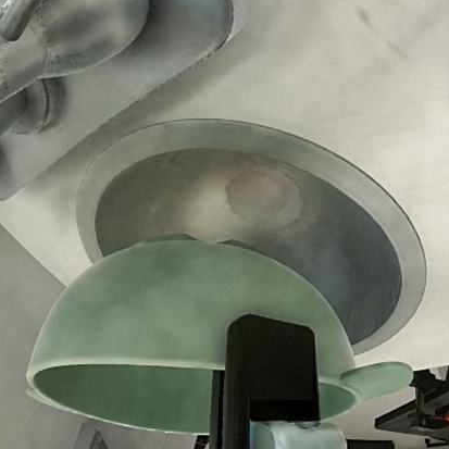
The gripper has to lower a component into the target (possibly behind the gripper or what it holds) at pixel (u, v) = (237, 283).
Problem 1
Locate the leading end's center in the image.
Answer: [199, 283]

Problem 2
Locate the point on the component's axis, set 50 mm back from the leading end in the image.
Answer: [194, 399]

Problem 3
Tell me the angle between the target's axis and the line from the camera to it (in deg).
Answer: 56 deg

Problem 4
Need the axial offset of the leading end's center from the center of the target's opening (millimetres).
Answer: 10.6 mm

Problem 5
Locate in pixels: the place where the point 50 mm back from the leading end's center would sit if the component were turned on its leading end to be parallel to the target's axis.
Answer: [161, 390]

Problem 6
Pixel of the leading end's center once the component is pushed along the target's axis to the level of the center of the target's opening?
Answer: [207, 264]

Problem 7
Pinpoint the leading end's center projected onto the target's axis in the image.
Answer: [231, 302]

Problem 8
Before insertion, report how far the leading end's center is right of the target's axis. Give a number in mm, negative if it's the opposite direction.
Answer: -15.6

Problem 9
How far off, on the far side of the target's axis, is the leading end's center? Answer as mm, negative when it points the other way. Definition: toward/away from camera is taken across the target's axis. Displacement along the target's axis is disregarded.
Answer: -5.6

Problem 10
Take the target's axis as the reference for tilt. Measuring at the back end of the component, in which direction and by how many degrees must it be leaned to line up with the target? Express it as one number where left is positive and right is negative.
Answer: +14°

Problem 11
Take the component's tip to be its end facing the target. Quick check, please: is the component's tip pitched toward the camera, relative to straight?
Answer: Yes

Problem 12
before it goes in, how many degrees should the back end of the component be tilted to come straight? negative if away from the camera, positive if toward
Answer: +3°
